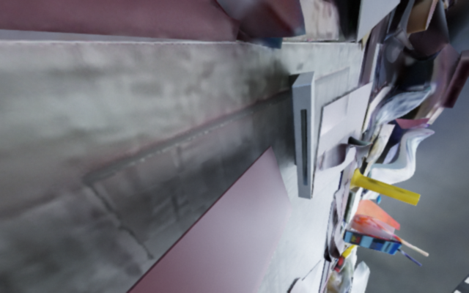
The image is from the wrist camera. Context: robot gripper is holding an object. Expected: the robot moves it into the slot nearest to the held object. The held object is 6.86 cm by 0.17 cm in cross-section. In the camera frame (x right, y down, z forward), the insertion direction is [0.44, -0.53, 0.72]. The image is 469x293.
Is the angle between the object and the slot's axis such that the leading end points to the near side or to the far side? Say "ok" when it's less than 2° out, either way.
far side
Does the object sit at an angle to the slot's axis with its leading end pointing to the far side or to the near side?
far side
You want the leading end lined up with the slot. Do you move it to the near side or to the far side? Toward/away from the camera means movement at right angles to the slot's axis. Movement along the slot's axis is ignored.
near side
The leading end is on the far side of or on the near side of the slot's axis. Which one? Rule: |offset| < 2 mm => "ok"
far side
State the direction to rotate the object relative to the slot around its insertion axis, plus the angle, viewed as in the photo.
clockwise, 13°
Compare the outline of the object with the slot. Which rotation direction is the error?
Counterclockwise
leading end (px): x=282, y=179
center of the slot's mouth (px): x=304, y=152
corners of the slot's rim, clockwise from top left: x=300, y=109, x=306, y=109, x=307, y=185, x=303, y=184
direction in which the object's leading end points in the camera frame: [0.59, -0.43, 0.68]
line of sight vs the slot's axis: 35°
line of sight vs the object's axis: 44°
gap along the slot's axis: 6.8 mm
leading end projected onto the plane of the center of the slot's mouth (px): x=283, y=174
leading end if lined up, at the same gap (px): x=303, y=157
